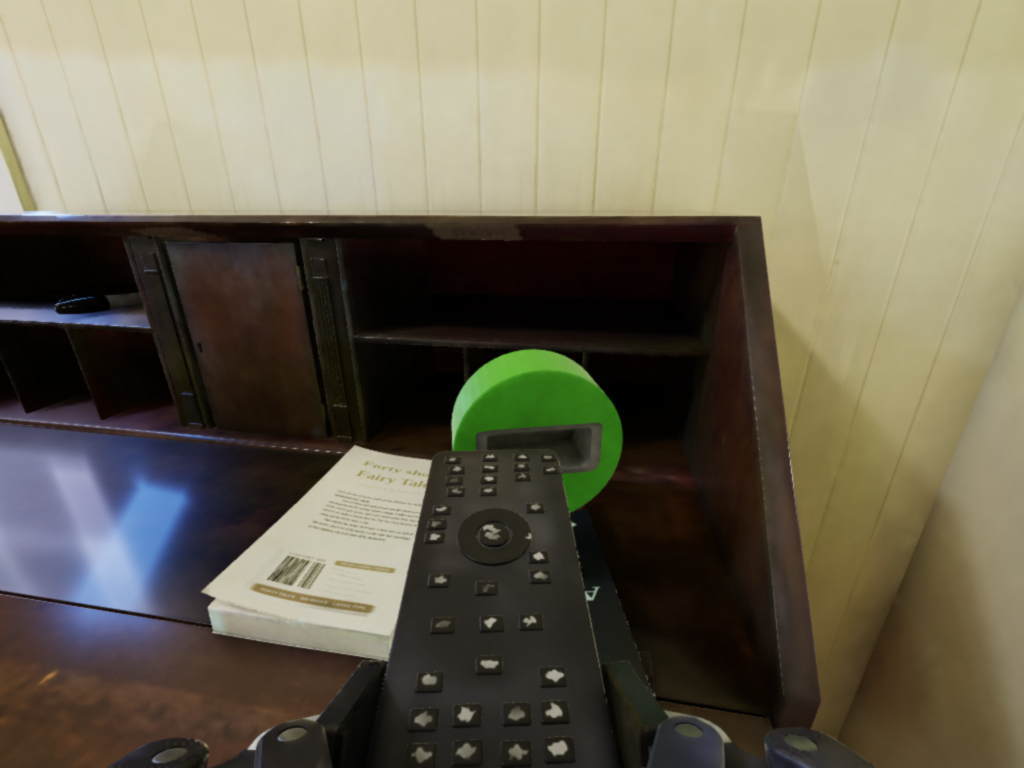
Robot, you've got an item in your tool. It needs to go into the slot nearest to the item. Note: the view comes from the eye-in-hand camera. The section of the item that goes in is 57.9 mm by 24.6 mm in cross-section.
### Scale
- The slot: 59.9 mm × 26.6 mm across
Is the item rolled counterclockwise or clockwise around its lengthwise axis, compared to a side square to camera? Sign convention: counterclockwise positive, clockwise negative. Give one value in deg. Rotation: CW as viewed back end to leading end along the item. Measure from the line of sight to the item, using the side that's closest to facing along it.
2
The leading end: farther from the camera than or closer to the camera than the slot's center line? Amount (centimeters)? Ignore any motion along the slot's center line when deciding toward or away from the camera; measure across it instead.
2.03 cm closer
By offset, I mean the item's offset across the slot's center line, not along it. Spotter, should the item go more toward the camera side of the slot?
No
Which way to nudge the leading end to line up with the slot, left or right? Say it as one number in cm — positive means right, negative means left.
2.44
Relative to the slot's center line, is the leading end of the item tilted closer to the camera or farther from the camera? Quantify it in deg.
3° closer
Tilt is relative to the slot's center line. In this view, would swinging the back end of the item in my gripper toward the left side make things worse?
Yes
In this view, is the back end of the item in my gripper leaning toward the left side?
Yes
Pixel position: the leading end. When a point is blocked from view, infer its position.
(495, 468)
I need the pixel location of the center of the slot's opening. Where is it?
(539, 451)
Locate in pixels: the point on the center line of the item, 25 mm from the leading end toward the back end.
(495, 504)
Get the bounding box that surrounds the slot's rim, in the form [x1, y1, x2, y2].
[486, 427, 592, 476]
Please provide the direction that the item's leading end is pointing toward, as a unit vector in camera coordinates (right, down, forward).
[-0.03, -0.45, 0.89]
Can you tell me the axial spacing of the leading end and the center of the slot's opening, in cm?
3.45
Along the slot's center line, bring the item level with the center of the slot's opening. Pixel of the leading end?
(489, 434)
